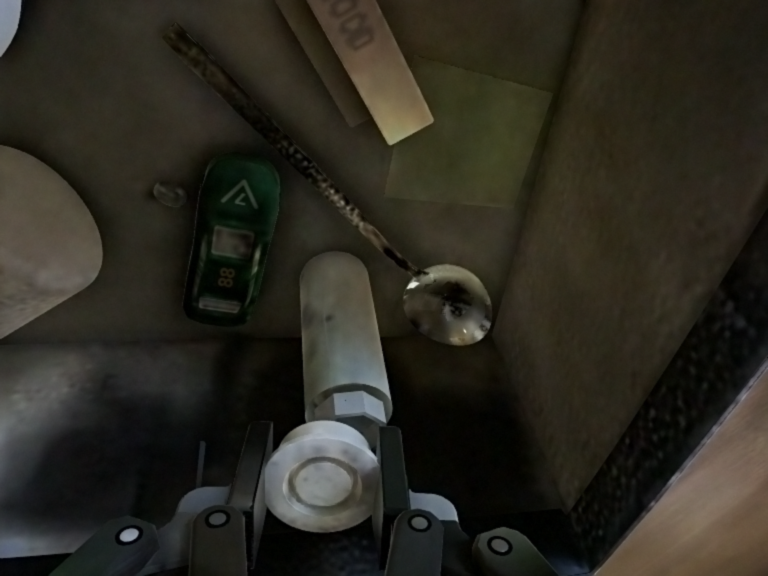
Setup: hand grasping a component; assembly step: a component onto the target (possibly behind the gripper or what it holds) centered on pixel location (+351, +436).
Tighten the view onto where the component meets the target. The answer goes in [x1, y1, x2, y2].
[230, 330, 470, 570]
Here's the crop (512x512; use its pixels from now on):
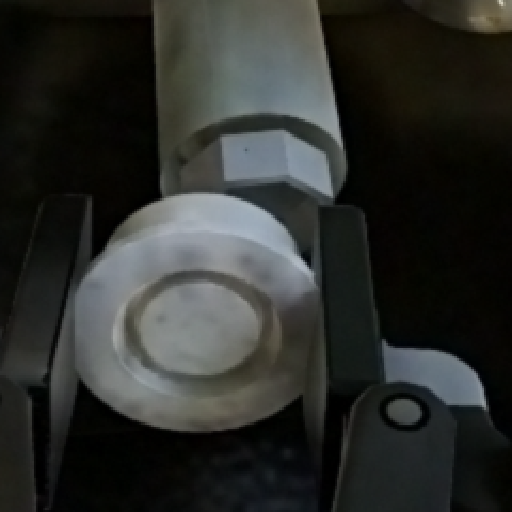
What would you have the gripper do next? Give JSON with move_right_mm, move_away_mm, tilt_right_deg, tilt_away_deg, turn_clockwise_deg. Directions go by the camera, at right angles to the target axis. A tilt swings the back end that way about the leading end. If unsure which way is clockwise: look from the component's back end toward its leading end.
{"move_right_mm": 8.7, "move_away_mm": -1.2, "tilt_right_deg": 5, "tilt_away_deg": 14, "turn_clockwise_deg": 0}
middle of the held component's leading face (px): [202, 273]
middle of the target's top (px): [259, 226]
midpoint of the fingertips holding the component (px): [203, 253]
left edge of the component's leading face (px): [101, 279]
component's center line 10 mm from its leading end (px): [198, 324]
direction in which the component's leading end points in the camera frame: [-0.04, -0.43, 0.90]
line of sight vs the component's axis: 41°
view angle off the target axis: 52°
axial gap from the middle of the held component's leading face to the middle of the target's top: 6 mm
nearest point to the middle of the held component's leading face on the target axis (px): [263, 261]
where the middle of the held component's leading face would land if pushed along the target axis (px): [199, 238]
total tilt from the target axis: 14°
